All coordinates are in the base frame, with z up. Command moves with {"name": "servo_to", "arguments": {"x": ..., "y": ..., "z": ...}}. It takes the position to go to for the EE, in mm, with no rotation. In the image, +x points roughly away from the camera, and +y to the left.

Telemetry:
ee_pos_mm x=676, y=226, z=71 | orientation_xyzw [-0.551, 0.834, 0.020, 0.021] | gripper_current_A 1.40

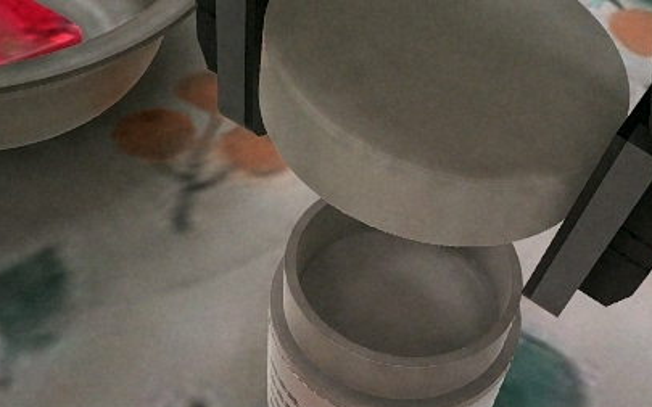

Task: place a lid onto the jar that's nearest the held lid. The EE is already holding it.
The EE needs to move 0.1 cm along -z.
{"name": "servo_to", "arguments": {"x": 676, "y": 226, "z": 70}}
